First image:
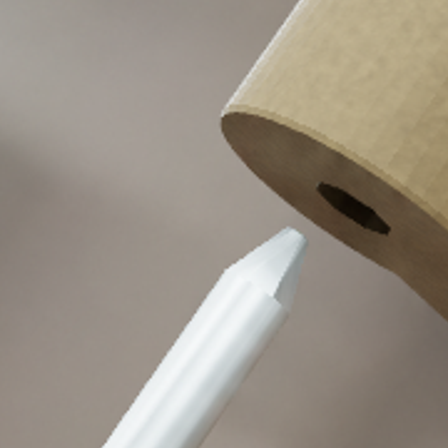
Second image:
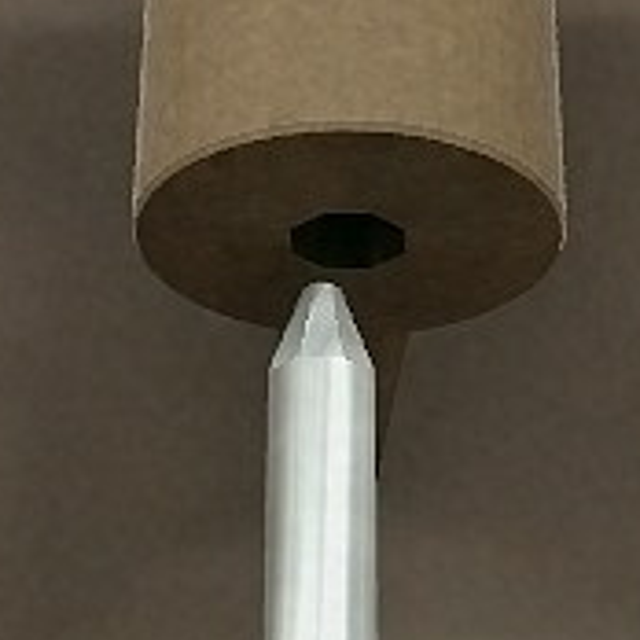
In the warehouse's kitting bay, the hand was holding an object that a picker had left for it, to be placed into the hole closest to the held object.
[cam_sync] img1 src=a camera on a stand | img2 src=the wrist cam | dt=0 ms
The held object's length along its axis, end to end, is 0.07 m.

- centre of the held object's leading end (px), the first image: (298, 233)
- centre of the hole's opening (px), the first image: (352, 208)
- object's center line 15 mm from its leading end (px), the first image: (207, 365)
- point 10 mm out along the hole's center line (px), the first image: (293, 296)
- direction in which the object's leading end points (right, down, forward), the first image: [0.57, -0.80, 0.17]
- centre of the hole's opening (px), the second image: (347, 241)
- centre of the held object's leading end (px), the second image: (321, 287)
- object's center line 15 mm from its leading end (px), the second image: (320, 492)
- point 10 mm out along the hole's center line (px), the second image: (347, 370)
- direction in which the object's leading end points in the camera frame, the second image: [0.03, -0.85, 0.53]
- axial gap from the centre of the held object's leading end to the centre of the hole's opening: 5 mm
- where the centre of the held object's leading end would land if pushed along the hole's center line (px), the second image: (322, 225)
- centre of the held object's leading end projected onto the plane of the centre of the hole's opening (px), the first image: (327, 191)
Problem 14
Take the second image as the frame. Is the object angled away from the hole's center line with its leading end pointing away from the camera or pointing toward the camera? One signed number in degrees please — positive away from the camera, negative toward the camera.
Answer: 1
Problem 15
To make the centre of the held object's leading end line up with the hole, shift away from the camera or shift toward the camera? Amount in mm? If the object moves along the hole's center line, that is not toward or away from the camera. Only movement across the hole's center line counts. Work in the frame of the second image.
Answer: 2 mm away
